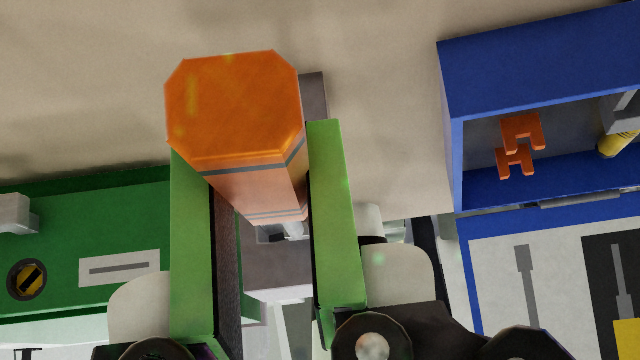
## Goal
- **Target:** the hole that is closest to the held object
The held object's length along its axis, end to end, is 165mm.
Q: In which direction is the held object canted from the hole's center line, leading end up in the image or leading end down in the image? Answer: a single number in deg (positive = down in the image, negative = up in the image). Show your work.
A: Leading end at (299, 237)
50 mm back along its center line: (291, 221)
If it were straight, that would be at (280, 208)
The difference has a component of 13.0 px down in the image
At about 3.0 px/mm, that's 13.0 / 3.0 = 4.3 mm
Its back end leans asin(4.3 / 50) = 5° that way, so its leading end points up in the image
=> -5
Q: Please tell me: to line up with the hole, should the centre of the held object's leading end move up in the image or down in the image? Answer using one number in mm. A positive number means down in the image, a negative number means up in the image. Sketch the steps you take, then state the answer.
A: Leading end at (299, 237), hole at (272, 230)
Gap along the axis ≈ 0.6 mm
Pushed straight in, it lands at (299, 237)
Its miss has a component of 7.4 px down in the image
Scale that way ≈ 2.4 px/mm
Offset = 7.4 / 2.4 = 3.1 mm
=> -3.1
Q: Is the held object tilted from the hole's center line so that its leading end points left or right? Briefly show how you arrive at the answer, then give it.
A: Leading end at (299, 237)
50 mm back along its center line: (291, 221)
If it were straight, that would be at (280, 208)
The difference has a component of 11.2 px right
At about 3.05 px/mm, that's 11.2 / 3.05 = 3.7 mm
Its back end leans asin(3.7 / 50) = 4° that way, so its leading end points left
=> left
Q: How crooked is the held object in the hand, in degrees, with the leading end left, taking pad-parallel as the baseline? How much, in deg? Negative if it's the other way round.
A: 0
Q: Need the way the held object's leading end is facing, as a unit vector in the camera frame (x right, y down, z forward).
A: [0.02, 0.20, 0.98]
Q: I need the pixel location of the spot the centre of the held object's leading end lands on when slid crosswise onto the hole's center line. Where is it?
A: (272, 230)
